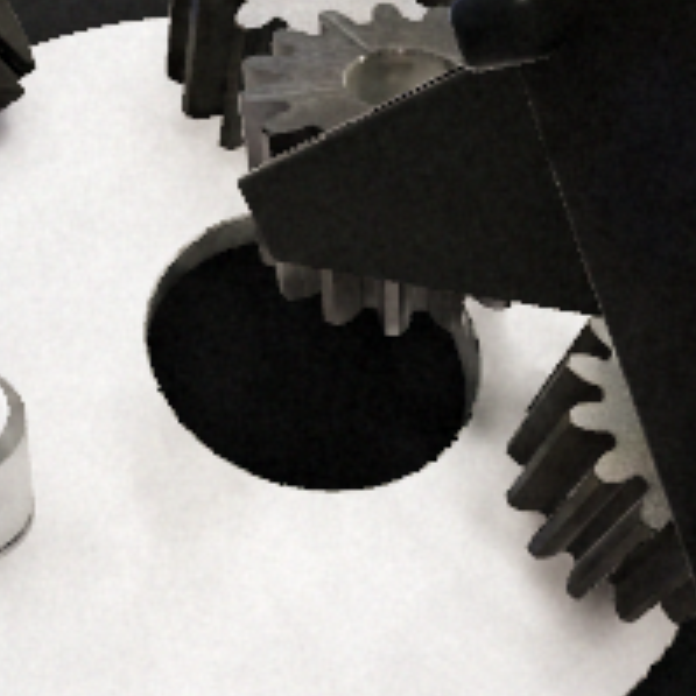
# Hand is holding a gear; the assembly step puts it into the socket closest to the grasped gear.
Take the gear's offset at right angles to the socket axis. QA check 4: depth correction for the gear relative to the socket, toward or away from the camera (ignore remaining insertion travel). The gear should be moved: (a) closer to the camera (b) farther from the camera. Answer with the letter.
a
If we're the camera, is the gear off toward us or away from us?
away from us
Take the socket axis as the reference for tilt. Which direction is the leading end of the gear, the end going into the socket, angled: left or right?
right
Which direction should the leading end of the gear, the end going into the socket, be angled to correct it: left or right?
left
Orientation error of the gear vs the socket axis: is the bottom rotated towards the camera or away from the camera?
towards
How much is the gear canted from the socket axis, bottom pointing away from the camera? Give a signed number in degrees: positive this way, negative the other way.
-9
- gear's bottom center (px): (404, 240)
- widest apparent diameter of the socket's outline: 339 px
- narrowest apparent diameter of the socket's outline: 271 px
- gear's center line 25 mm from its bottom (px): (403, 86)
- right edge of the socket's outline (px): (476, 397)
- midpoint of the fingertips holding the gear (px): (373, 136)
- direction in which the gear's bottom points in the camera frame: [-0.06, 0.67, 0.74]
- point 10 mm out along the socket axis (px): (333, 302)
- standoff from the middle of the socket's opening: 13 mm
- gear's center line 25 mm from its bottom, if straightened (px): (451, 118)
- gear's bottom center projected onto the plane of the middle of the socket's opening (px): (384, 291)
